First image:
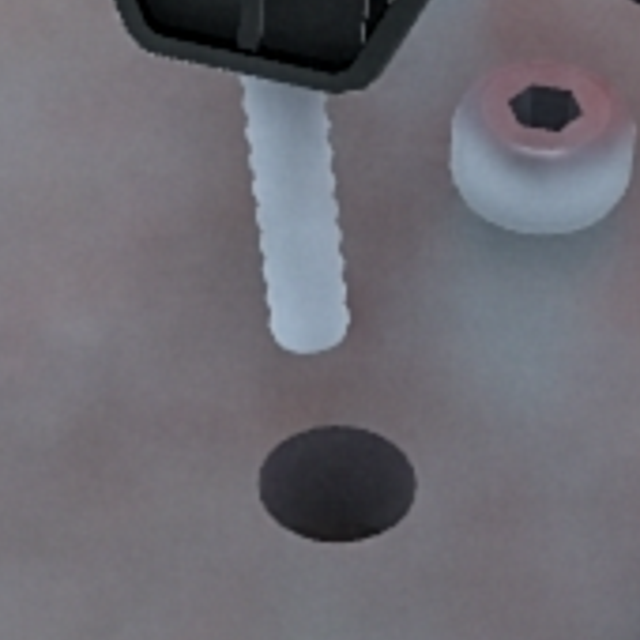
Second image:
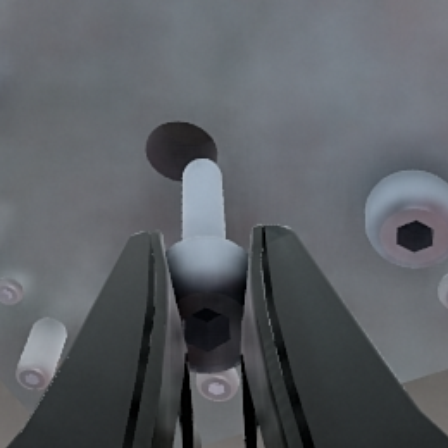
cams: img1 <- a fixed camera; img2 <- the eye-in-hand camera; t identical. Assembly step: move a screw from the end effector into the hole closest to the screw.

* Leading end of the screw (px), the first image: (310, 332)
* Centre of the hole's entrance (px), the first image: (337, 483)
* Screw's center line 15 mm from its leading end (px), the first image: (286, 118)
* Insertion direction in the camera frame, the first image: [0.01, 0.69, 0.72]
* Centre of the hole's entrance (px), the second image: (181, 152)
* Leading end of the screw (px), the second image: (202, 173)
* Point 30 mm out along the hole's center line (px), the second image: (137, 312)
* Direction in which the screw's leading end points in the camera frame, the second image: [-0.01, -0.32, 0.95]
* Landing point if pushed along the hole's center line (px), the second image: (210, 135)
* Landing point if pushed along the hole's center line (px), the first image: (309, 427)
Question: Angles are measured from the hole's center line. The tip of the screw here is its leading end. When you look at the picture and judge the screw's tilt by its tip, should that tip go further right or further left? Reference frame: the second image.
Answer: The tip should go further right.
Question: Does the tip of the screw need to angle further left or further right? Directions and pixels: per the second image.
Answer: Further right
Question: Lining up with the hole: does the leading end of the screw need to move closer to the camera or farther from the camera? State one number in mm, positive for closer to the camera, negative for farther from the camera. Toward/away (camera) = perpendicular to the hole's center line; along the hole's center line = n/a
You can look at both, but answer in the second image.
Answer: -4
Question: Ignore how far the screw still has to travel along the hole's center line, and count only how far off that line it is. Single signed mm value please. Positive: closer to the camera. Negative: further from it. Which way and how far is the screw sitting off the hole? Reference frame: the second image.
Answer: 4
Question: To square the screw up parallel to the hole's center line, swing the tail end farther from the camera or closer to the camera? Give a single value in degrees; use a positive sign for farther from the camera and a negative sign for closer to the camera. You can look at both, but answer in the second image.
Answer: +11
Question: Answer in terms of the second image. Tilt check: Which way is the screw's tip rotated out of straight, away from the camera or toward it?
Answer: The tip is rotated 11° away from the camera.
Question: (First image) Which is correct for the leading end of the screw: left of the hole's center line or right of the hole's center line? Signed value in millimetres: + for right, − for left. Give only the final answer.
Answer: -2
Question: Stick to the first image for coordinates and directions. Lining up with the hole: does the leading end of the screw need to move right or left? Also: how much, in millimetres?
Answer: Right, 2 mm
